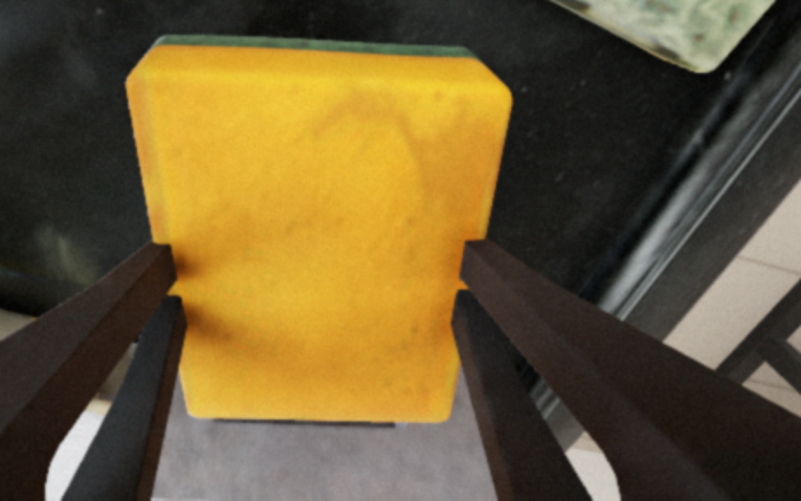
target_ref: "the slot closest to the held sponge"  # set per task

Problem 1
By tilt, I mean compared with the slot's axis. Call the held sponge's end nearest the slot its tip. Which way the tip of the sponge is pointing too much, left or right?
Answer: It points too much to the right.
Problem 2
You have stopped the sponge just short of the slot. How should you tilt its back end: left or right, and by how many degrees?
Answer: Right, 4.1°
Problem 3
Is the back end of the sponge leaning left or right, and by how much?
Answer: Left, 4.1°
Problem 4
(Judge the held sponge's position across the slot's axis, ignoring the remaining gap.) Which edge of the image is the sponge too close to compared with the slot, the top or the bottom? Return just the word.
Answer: bottom
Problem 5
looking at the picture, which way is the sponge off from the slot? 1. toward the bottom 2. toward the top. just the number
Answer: 1
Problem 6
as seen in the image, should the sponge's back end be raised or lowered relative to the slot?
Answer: it should be lowered.
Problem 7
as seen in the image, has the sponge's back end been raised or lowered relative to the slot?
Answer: it's been raised.
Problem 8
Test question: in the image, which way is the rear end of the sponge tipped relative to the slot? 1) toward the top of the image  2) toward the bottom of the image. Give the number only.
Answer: 1
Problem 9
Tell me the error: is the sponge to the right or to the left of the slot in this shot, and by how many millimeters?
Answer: To the left, 2.3 millimeters
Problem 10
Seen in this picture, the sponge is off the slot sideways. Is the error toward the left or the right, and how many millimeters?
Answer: Toward the left, 2.3 mm
